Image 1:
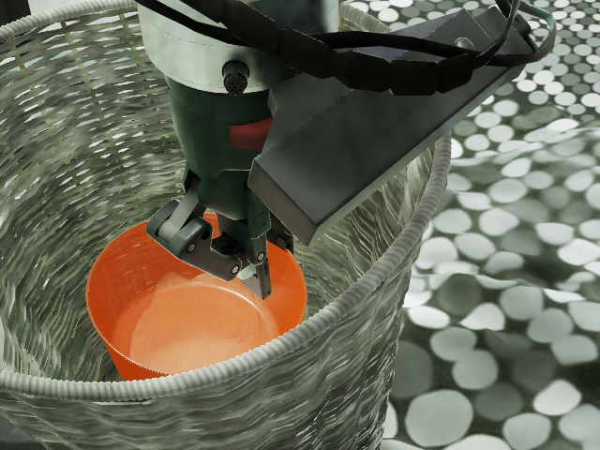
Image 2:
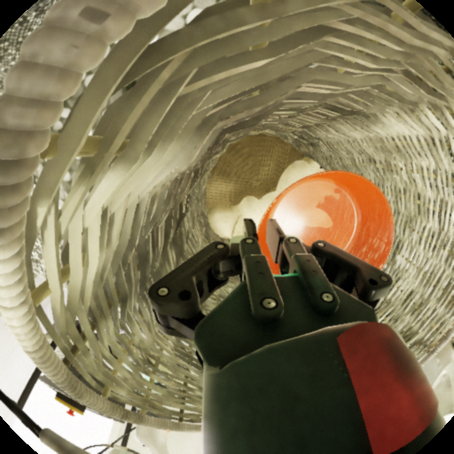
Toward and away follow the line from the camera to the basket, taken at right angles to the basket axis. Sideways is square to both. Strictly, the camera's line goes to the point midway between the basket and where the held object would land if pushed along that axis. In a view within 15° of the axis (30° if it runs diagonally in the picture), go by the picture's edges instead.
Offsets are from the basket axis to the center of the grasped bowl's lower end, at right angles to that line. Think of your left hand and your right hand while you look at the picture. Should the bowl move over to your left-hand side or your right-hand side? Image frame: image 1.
It should move over to the right-hand side.
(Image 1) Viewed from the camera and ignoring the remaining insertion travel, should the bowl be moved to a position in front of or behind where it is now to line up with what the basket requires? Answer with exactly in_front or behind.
behind
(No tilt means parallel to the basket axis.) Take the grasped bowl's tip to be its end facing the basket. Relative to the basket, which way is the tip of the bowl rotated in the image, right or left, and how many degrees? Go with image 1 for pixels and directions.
Left, 6 degrees
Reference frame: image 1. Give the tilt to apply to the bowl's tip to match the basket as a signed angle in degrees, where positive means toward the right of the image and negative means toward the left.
+6°
